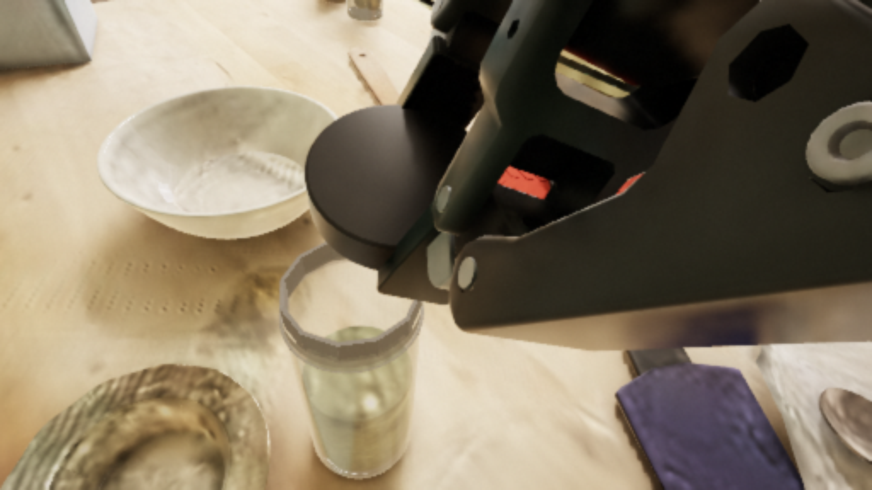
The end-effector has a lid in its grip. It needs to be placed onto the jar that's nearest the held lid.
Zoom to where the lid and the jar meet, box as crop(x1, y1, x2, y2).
crop(140, 20, 550, 430)
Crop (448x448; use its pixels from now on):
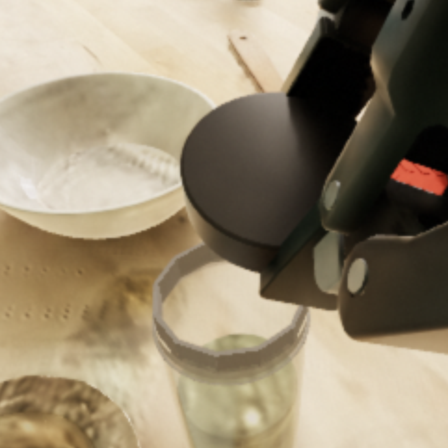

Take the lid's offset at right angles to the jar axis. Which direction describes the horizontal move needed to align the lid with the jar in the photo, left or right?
Left

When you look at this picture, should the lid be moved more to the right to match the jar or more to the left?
left

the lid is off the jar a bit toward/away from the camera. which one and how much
away, 10 mm

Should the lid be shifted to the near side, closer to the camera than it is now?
Yes

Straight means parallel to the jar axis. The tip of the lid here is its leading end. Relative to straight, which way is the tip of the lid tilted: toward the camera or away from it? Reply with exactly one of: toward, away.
away

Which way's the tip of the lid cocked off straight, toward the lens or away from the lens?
Away

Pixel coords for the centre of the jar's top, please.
[231, 289]

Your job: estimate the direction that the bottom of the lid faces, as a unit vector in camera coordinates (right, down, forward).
[-0.12, 0.52, 0.84]

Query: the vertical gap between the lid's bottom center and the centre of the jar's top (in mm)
28 mm

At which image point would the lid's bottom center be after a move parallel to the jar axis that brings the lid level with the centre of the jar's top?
[281, 263]

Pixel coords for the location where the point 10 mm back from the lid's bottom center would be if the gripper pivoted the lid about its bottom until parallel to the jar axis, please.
[283, 162]
